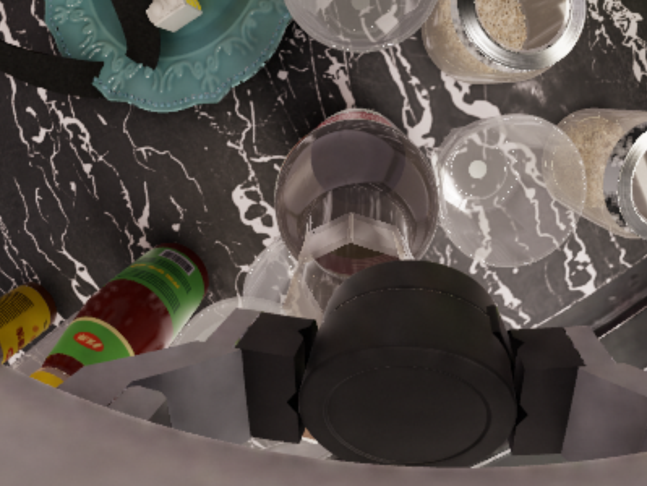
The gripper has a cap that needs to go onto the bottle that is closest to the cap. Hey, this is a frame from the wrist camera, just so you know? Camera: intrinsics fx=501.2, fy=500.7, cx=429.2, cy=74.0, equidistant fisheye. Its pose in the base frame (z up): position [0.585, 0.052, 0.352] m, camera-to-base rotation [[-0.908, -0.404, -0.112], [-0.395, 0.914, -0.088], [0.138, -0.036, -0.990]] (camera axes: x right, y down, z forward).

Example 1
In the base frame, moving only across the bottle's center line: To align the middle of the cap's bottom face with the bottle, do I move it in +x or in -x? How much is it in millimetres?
10.5 mm +x
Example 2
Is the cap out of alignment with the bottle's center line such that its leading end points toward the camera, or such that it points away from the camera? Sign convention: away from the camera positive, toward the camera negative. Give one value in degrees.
-12
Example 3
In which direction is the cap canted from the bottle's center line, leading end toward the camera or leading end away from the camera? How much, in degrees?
12° toward
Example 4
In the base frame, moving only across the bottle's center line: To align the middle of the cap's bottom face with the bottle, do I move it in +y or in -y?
+y
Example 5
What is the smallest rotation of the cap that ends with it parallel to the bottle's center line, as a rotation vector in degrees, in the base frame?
[15, -2, 0]
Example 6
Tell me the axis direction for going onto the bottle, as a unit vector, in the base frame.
[0.00, 0.00, -1.00]
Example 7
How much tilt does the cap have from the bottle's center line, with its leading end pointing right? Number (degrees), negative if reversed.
9
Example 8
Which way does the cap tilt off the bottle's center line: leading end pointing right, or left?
Right
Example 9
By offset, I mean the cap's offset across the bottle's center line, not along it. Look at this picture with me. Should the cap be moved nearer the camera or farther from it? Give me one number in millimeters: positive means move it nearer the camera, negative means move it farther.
+3.5 mm
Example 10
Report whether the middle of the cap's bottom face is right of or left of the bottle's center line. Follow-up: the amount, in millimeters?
10.1 mm right
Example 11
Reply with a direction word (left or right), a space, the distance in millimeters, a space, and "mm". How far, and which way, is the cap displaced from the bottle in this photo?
right 10.1 mm
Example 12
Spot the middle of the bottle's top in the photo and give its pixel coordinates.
(356, 304)
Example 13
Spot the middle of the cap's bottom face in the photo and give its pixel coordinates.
(412, 330)
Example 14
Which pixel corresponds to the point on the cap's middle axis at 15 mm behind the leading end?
(408, 386)
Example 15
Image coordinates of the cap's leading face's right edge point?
(500, 325)
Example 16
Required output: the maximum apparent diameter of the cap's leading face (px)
176
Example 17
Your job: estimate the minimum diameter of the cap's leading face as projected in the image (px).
129
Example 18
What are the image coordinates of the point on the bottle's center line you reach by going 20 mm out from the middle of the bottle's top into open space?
(356, 353)
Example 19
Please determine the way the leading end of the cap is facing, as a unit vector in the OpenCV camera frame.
[0.01, -0.19, 0.98]
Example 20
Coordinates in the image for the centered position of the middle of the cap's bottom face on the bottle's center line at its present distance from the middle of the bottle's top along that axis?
(356, 320)
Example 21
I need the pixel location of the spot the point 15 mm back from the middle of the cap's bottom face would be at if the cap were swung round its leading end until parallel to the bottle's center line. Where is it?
(422, 370)
